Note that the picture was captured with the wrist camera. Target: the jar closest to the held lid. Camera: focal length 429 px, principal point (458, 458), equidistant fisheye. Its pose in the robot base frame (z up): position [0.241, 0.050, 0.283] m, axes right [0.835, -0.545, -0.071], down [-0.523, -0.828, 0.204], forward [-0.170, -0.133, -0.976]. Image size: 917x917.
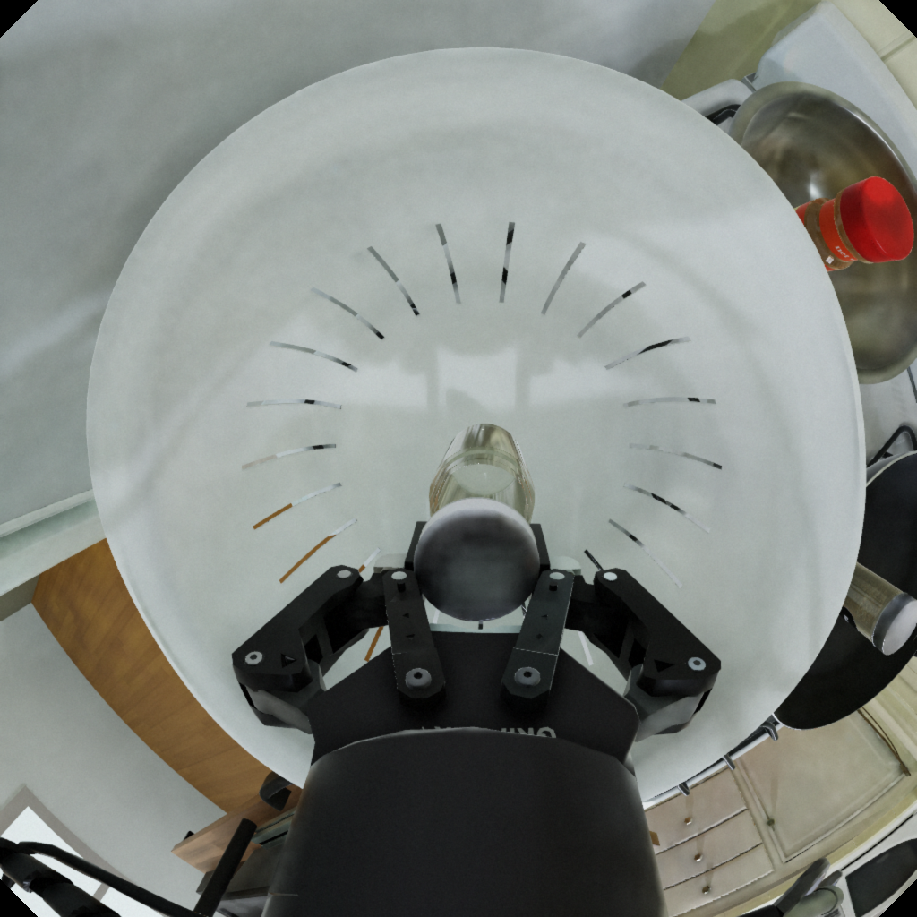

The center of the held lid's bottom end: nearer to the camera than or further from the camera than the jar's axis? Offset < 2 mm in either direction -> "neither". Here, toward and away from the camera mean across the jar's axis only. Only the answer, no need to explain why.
further

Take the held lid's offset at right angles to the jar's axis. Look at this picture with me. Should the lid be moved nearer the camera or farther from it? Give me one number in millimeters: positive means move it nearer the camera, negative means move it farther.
+16.2 mm

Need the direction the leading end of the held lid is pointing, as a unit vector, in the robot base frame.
[-0.02, -0.02, -1.00]

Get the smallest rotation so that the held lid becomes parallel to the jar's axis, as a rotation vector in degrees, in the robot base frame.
[1, -1, 0]

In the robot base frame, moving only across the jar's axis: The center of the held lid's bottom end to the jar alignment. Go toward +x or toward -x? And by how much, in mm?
+x, 9.7 mm

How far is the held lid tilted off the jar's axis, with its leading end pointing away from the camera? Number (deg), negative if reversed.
2

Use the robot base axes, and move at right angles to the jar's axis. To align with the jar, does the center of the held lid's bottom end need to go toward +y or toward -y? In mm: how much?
+y, 13.0 mm
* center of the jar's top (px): (480, 510)
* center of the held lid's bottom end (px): (477, 553)
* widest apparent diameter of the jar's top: 104 px
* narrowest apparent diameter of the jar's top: 97 px
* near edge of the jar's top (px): (484, 459)
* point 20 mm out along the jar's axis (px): (479, 529)
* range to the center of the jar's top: 15.9 cm
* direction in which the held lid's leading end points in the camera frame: [0.06, -0.18, 0.98]
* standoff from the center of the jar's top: 3.5 mm
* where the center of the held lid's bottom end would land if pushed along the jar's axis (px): (477, 550)
